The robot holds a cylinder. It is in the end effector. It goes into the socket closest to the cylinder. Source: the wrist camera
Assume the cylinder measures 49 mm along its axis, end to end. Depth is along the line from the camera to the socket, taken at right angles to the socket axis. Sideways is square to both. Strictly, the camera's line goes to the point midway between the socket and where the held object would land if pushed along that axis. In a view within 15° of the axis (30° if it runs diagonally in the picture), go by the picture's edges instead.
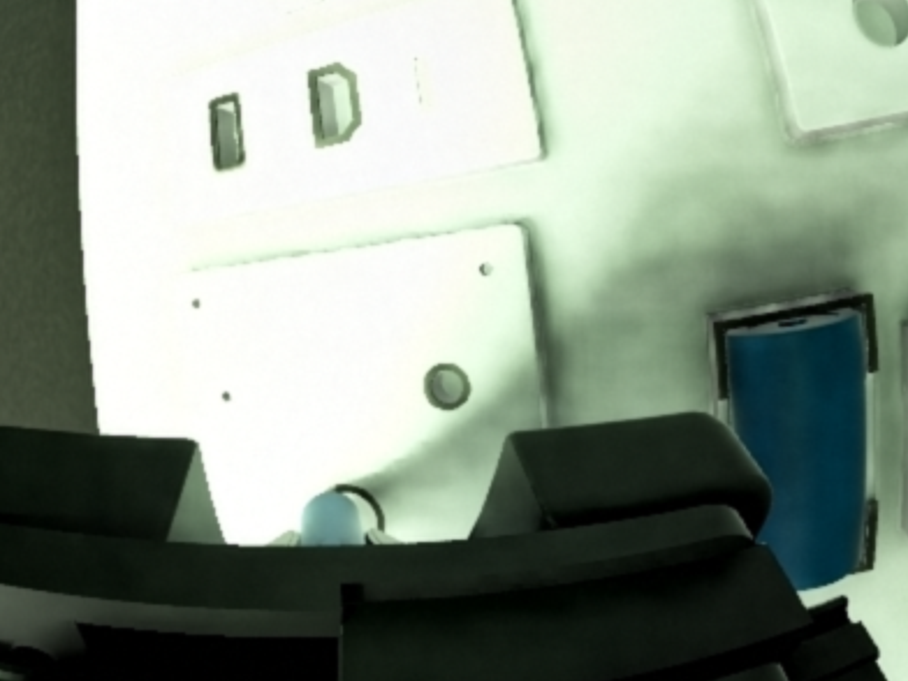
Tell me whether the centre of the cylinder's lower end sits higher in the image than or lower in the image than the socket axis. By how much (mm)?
3.5 mm higher

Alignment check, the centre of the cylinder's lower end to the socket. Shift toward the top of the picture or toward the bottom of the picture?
down

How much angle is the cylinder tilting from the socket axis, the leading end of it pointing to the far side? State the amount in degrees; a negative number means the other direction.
24
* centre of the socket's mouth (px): [349, 520]
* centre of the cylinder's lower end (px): [330, 518]
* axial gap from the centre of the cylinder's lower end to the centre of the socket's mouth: 7.6 mm
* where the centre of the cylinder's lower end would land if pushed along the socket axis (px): [342, 510]
